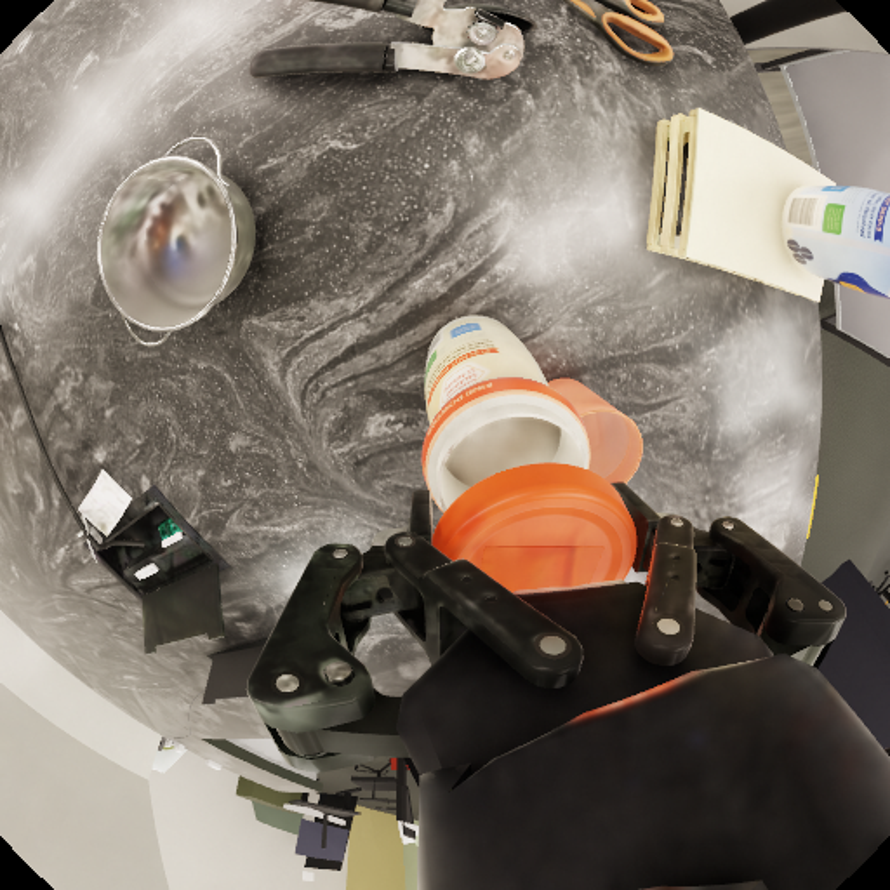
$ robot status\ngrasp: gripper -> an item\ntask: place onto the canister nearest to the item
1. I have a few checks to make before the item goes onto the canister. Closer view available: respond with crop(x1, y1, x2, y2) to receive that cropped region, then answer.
crop(370, 380, 670, 680)
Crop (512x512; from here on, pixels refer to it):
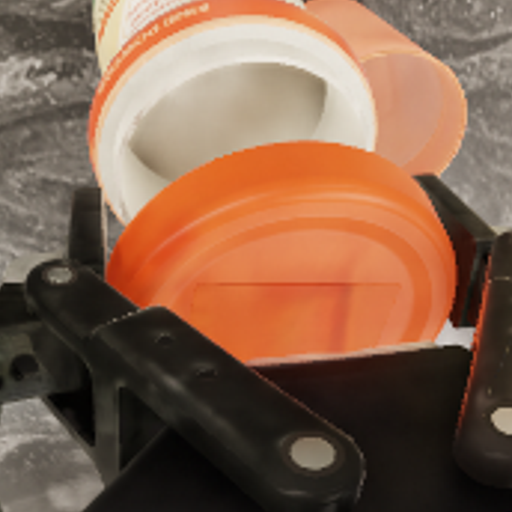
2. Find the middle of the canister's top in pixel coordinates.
(246, 175)
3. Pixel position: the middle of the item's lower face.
(277, 287)
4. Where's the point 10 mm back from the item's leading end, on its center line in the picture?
(286, 320)
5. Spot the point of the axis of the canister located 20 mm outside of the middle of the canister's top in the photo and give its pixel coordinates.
(263, 227)
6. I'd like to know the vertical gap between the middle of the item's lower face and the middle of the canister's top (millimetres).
31.2
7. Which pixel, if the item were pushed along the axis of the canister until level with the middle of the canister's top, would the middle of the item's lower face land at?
(250, 201)
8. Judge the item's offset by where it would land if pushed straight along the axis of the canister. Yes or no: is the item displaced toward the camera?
No
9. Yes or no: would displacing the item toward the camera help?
Yes
